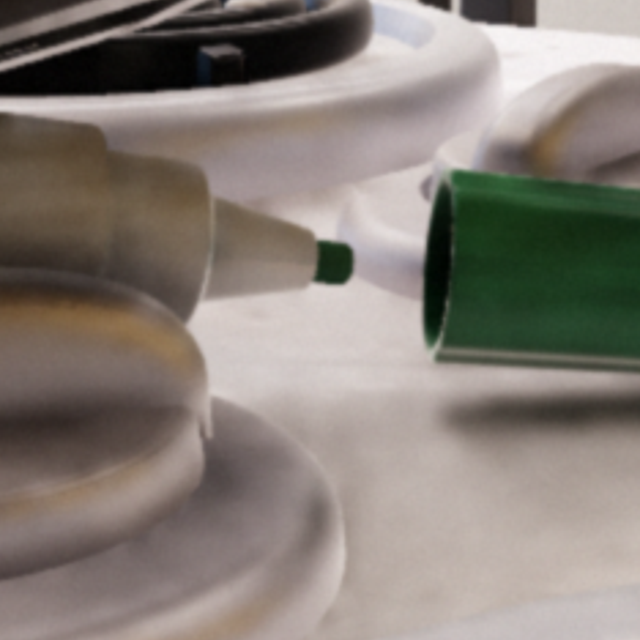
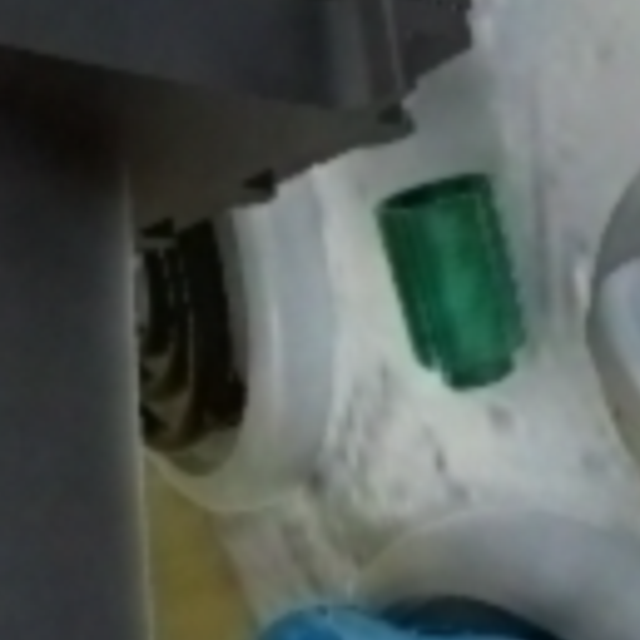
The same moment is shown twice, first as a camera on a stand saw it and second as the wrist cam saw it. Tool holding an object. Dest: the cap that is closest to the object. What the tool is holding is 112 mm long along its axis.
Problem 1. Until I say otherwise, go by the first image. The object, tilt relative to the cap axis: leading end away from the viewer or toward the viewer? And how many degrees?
14 degrees away

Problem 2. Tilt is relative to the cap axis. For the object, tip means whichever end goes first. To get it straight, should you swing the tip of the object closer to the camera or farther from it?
closer

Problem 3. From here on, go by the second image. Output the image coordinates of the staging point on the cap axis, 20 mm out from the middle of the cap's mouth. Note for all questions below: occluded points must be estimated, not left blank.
(397, 47)

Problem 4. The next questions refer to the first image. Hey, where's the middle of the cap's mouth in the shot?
(437, 265)

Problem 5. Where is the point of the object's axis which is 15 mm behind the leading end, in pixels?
(172, 245)

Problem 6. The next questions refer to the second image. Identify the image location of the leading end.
(405, 137)

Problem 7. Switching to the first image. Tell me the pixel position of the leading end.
(349, 265)

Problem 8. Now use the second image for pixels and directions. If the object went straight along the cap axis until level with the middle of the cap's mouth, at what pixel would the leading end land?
(419, 191)

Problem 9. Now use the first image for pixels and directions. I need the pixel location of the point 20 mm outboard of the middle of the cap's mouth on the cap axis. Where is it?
(200, 245)

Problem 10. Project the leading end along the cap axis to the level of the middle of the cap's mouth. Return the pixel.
(442, 272)

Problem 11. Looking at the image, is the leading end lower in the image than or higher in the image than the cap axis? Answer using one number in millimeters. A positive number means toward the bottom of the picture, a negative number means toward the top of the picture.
0.6

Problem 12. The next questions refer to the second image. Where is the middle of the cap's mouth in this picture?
(434, 191)

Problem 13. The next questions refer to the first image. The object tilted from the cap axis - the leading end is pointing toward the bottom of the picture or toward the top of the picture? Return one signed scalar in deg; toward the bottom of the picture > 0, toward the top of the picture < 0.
2

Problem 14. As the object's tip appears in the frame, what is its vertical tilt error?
Tip tilted down

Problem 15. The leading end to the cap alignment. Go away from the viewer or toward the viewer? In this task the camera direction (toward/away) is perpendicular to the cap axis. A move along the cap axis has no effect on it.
Away

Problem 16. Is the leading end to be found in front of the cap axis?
Yes
